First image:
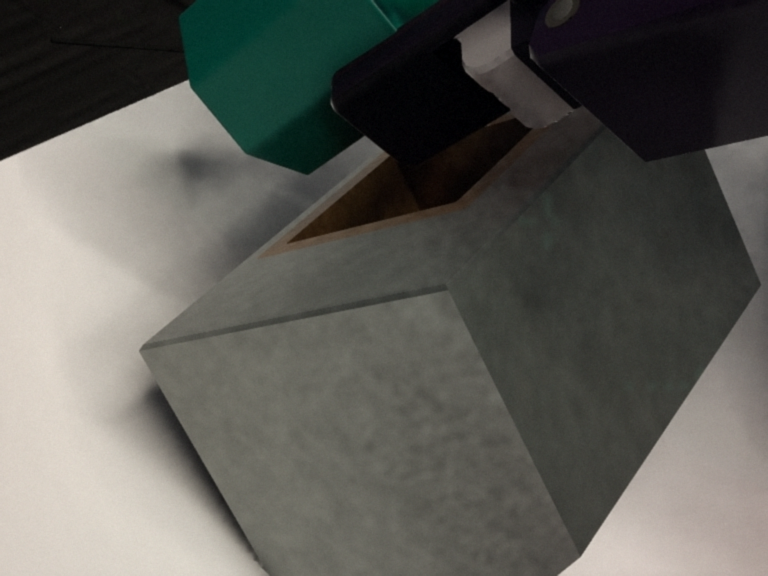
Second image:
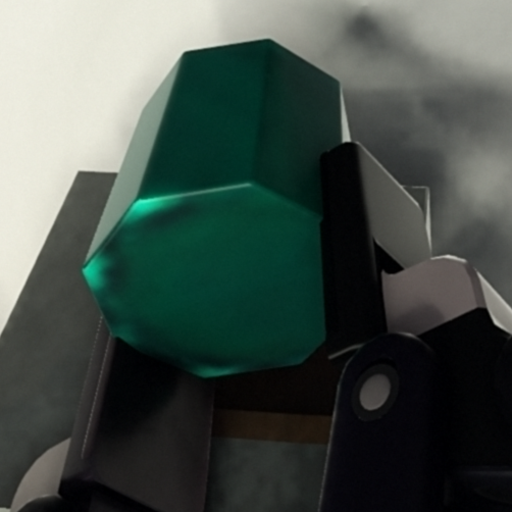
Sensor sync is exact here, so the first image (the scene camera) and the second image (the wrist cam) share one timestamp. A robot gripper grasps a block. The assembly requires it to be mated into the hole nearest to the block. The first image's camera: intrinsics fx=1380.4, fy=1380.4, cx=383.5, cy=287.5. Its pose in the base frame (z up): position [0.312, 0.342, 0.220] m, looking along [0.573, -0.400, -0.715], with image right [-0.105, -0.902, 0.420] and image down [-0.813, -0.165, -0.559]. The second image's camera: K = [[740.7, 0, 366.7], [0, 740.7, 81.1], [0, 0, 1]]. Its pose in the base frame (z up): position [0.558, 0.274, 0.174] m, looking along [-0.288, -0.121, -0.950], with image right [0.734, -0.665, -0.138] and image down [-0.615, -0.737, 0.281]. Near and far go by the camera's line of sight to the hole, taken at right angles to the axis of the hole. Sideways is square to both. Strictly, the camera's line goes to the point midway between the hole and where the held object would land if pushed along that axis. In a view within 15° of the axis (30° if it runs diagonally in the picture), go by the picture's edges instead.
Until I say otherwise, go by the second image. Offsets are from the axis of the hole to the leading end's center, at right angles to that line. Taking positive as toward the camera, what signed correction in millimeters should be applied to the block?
-1.7 mm
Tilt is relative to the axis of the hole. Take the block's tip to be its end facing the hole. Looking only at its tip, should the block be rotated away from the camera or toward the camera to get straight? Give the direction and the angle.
Away from the camera, 13°
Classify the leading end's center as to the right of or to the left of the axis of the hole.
left
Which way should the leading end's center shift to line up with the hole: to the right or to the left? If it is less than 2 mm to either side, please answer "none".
none
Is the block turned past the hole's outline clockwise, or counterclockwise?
counterclockwise
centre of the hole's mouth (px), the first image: (420, 175)
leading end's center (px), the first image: (396, 107)
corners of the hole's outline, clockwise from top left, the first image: (283, 245), (392, 153), (558, 105), (456, 201)
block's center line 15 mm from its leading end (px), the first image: (345, 42)
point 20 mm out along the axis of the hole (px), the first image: (373, 79)
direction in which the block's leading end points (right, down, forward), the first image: [0.62, 0.76, 0.20]
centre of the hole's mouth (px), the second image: (276, 302)
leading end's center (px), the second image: (261, 276)
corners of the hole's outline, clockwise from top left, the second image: (208, 207), (387, 216), (364, 422), (148, 402)
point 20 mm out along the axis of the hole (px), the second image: (257, 248)
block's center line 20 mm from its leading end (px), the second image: (235, 194)
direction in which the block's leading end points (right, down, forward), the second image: [0.13, 0.83, 0.55]
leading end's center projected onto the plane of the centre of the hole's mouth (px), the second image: (274, 311)
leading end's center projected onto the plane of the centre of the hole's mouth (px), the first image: (428, 173)
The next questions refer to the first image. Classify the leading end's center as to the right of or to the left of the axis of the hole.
right
